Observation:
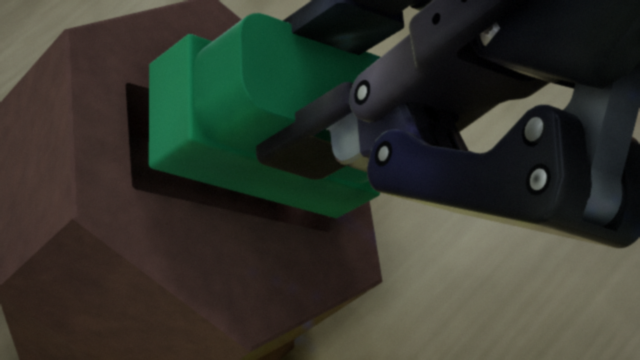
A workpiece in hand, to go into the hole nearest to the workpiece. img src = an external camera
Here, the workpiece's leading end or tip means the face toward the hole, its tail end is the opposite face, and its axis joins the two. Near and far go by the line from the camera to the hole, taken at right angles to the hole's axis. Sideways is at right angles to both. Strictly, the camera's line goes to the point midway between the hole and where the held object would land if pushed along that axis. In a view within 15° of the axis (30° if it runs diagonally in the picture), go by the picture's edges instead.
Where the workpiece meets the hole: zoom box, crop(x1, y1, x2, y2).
crop(80, 0, 420, 340)
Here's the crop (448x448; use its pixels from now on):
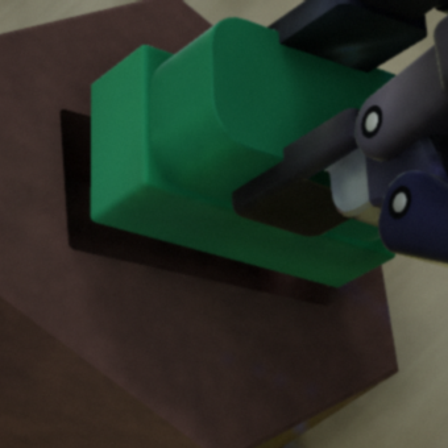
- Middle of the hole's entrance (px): (198, 210)
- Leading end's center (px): (219, 188)
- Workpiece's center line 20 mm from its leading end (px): (278, 151)
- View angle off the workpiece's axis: 44°
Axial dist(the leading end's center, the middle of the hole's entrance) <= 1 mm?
No
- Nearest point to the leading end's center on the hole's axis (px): (222, 190)
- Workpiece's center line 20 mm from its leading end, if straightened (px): (275, 141)
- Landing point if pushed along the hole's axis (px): (196, 208)
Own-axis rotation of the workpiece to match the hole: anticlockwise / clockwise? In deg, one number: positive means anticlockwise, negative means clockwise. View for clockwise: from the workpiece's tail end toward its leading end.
1
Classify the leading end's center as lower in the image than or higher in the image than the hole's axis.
Higher
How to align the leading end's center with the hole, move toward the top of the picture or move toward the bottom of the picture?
Down
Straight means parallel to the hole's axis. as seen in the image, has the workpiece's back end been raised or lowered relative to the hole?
it's been lowered.
